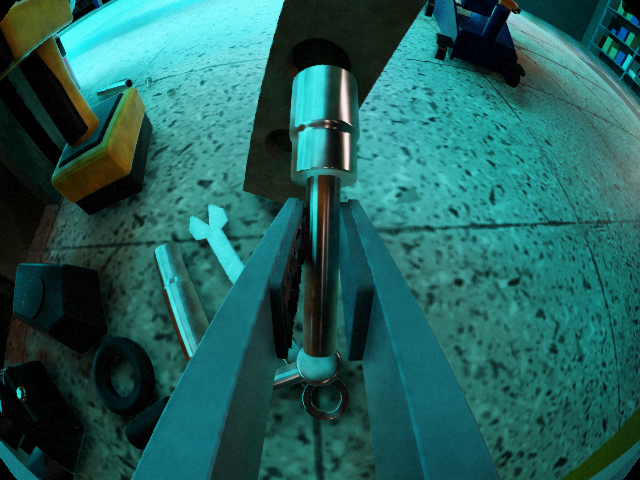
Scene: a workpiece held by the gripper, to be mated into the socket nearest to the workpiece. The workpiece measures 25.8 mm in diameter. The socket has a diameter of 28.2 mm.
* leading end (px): (324, 84)
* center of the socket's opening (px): (318, 67)
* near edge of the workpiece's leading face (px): (336, 65)
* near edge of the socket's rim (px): (329, 40)
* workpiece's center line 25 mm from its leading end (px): (324, 136)
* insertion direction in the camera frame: [0.18, -0.88, 0.45]
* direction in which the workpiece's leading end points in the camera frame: [0.01, -1.00, 0.09]
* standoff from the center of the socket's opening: 9.8 mm
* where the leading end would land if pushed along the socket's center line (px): (328, 74)
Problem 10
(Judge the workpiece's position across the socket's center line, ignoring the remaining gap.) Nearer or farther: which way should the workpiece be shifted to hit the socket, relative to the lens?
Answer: Nearer
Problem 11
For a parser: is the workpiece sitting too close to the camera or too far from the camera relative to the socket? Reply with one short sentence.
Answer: It is too far from the camera.
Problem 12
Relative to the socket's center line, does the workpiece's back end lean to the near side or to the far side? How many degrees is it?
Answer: far side, 18°
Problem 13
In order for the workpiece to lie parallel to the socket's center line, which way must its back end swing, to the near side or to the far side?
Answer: near side
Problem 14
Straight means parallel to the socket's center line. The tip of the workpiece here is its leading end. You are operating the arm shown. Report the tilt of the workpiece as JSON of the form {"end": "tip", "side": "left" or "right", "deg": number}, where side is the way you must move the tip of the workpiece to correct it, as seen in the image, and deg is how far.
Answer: {"end": "tip", "side": "right", "deg": 15}
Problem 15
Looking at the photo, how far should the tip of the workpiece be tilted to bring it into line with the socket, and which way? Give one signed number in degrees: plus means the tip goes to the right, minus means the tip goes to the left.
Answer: 15°
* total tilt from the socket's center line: 24°
